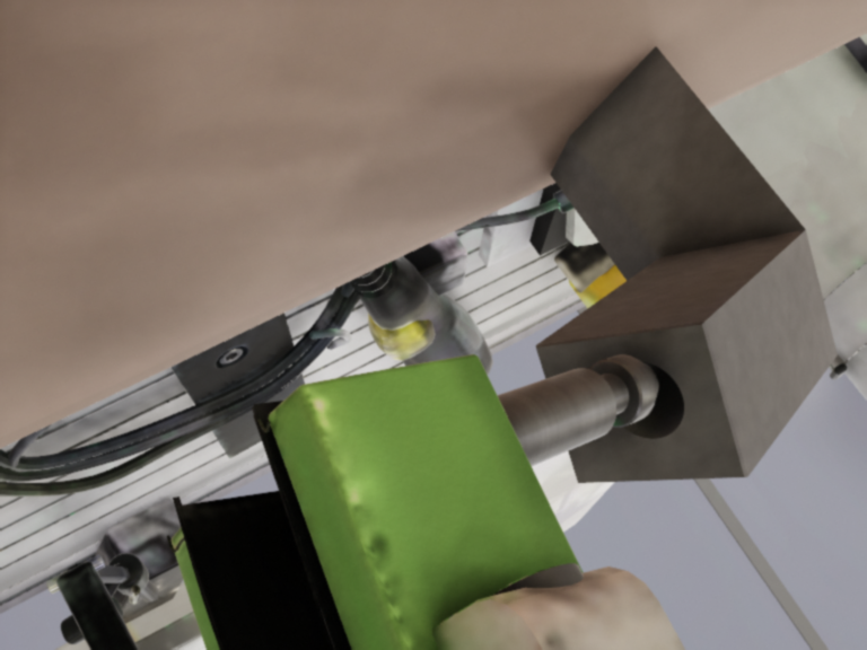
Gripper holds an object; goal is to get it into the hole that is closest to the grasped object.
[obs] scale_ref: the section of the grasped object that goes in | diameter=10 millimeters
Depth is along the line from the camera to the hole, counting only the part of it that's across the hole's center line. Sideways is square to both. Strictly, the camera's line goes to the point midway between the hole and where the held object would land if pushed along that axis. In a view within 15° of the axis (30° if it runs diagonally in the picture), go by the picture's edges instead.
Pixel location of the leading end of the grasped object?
(641, 382)
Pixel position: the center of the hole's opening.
(644, 400)
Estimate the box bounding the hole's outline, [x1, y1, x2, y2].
[606, 361, 684, 438]
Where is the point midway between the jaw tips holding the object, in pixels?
(316, 452)
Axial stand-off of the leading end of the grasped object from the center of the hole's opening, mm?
1.8 mm
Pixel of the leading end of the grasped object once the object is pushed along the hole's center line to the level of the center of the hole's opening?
(646, 378)
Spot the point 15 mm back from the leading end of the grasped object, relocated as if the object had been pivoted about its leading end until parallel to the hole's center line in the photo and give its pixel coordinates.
(596, 423)
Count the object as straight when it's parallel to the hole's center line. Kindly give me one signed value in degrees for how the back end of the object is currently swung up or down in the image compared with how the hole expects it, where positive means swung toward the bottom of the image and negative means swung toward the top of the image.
-12°
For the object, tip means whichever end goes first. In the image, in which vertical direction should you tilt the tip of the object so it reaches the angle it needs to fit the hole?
Up
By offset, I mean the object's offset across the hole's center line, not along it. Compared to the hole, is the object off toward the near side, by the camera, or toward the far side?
Toward the near side, 3.1 mm.
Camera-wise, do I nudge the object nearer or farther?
farther
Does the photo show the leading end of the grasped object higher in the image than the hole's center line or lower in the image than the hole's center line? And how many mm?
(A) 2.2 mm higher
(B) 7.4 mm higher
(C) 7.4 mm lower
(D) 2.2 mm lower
A
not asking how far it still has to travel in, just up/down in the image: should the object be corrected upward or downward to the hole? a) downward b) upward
a
